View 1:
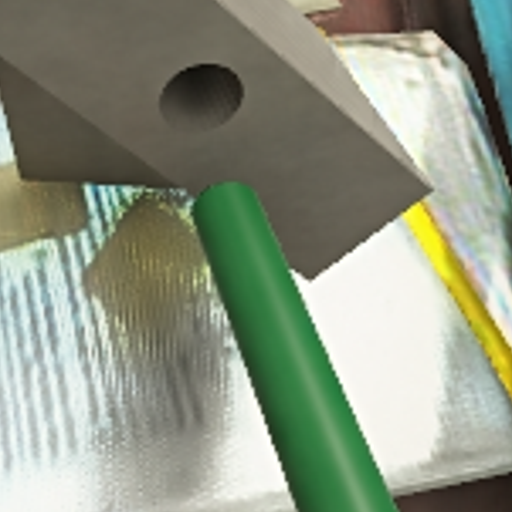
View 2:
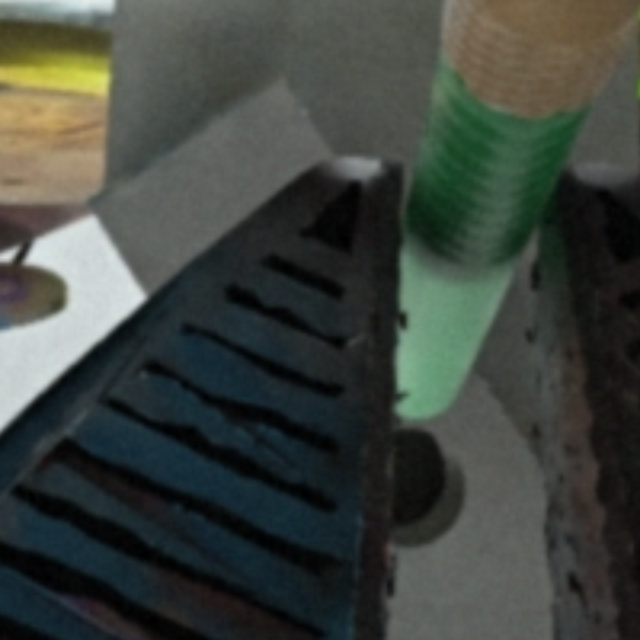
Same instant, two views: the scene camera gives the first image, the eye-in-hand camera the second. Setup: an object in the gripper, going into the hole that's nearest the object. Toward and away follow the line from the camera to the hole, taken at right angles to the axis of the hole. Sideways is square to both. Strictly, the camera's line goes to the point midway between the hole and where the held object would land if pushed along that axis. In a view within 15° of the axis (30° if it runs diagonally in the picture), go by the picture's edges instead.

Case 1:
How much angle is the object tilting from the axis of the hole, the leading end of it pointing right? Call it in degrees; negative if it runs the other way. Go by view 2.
1
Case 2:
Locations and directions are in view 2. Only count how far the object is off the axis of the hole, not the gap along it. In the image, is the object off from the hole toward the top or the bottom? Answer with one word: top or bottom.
top
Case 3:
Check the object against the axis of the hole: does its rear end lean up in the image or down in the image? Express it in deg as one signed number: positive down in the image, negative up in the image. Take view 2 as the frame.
-7
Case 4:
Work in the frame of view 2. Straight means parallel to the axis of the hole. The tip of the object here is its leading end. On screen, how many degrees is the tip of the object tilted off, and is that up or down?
7°, down
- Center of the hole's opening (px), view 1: (201, 99)
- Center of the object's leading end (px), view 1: (221, 200)
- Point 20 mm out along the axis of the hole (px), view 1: (284, 281)
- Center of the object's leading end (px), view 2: (416, 372)
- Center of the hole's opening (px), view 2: (407, 487)
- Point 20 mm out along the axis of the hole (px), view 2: (423, 503)
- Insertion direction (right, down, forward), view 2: [0.03, 0.23, 0.97]
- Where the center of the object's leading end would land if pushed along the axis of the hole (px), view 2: (413, 371)
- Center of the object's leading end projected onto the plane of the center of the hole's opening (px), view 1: (205, 162)
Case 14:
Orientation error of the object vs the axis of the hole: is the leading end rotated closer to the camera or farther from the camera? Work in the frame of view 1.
Closer
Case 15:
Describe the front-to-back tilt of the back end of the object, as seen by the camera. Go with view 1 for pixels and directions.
Leaning away from the camera
